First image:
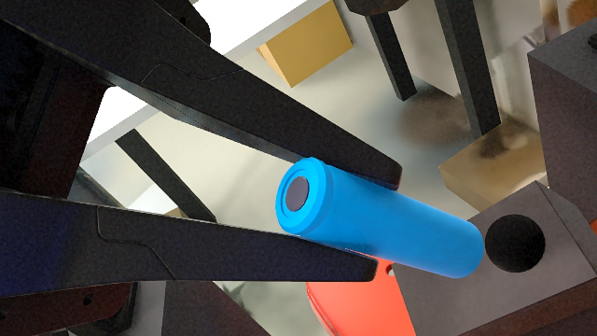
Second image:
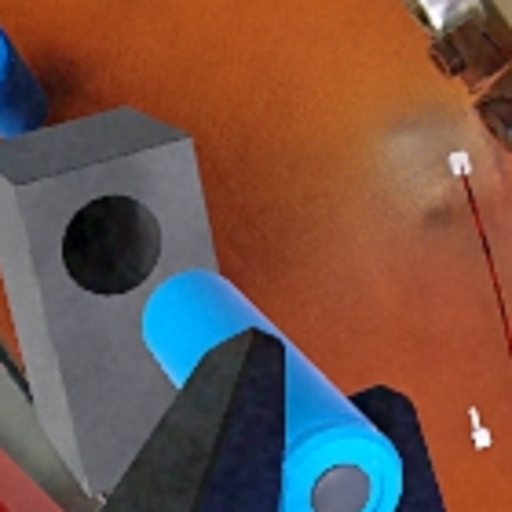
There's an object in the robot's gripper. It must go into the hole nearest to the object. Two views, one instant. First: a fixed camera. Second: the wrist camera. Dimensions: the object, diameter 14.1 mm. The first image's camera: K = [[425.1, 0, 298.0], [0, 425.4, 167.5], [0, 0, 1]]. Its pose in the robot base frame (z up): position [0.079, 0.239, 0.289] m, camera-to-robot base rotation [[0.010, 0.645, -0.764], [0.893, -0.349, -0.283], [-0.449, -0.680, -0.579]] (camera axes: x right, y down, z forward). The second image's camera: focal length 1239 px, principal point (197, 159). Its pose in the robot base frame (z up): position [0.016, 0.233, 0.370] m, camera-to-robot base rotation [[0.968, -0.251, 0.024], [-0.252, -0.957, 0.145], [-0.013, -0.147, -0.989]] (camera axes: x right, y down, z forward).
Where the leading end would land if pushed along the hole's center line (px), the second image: (138, 273)
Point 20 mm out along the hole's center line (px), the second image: (156, 280)
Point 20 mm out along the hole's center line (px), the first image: (477, 229)
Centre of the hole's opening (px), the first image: (513, 242)
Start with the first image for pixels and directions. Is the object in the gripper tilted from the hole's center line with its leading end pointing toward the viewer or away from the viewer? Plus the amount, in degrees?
5 degrees toward
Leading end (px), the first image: (458, 249)
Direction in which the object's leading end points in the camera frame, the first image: [0.78, 0.30, 0.54]
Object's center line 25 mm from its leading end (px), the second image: (254, 391)
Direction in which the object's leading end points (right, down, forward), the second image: [-0.31, -0.24, 0.92]
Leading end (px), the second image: (190, 316)
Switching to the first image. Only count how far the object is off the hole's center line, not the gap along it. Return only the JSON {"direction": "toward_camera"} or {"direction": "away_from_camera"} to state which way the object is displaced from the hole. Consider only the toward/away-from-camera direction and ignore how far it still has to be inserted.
{"direction": "away_from_camera"}
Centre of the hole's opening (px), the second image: (112, 245)
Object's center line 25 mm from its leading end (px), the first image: (389, 225)
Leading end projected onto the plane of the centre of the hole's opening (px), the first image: (500, 261)
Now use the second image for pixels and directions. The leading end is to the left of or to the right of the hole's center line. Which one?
Right
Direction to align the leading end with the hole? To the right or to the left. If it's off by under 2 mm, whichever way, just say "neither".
Left
